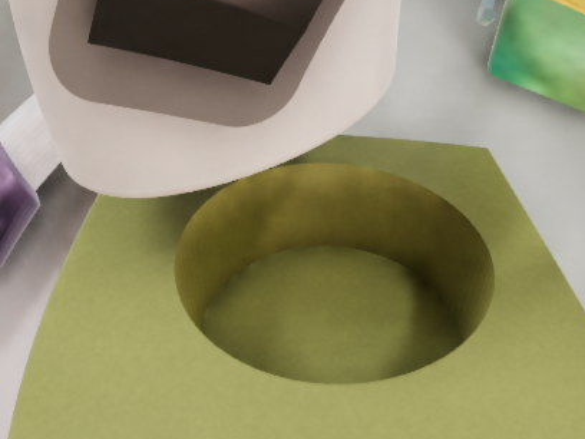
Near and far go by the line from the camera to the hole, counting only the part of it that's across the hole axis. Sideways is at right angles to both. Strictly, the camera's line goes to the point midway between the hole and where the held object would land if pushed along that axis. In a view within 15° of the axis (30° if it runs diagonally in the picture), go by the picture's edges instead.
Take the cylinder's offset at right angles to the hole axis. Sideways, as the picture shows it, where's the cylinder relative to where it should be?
Too far left
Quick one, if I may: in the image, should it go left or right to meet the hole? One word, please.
right
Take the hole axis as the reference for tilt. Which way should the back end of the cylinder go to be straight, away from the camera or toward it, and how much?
Away from the camera, 6.5 degrees.
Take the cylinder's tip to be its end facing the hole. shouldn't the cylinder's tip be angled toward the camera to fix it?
yes
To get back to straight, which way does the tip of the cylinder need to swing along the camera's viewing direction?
Toward the camera
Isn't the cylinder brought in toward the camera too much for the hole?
No
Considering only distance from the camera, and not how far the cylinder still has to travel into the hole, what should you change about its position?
Move it closer to the camera
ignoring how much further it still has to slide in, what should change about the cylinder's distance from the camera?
make it closer
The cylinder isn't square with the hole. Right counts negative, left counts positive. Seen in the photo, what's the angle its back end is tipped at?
10.5°
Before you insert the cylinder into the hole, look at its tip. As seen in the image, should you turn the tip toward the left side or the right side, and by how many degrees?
The left side, 10.5 degrees
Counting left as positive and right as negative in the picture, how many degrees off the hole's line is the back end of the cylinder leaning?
10.5°
